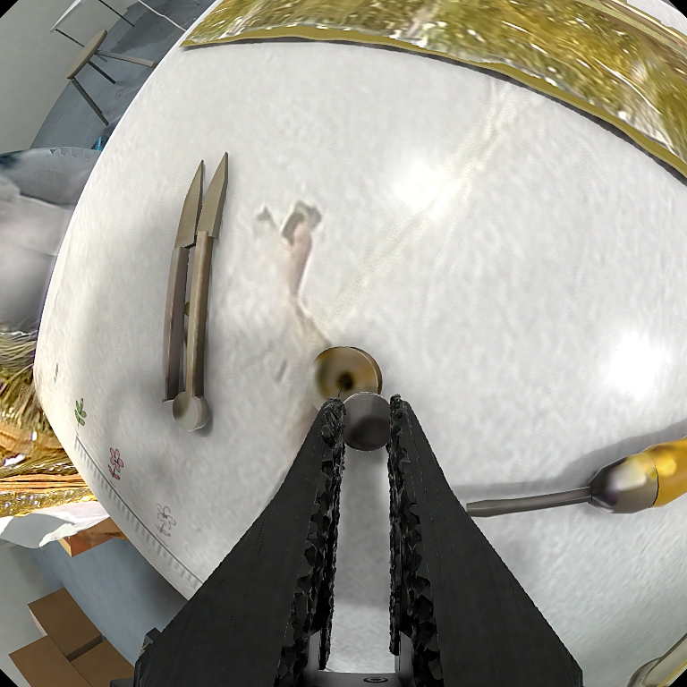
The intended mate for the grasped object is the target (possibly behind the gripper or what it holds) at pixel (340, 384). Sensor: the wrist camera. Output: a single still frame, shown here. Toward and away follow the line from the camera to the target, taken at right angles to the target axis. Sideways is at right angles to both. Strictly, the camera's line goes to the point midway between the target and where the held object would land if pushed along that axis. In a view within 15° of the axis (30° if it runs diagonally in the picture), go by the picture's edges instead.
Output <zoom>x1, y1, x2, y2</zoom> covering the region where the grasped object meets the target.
<zoom>260, 300, 480, 520</zoom>
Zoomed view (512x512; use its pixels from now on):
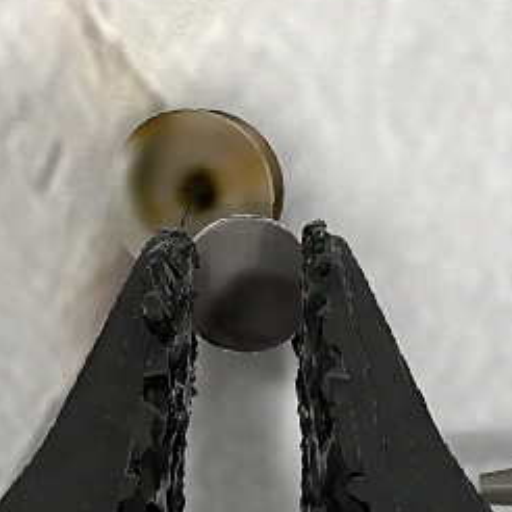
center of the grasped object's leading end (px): [246, 280]
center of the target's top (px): [186, 196]
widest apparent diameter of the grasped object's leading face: 134 px
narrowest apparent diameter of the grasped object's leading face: 129 px
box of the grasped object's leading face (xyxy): [179, 214, 313, 344]
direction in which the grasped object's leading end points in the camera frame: [0.07, 0.04, 1.00]
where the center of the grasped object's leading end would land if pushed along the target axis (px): [256, 271]

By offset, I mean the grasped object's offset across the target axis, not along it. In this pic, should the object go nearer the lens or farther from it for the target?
Farther

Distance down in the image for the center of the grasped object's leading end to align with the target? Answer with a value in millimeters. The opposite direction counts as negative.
-13.4

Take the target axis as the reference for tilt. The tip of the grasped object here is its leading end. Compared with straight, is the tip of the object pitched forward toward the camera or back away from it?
The tip is pitched back away from the camera.

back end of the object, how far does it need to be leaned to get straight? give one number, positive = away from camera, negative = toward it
+12°
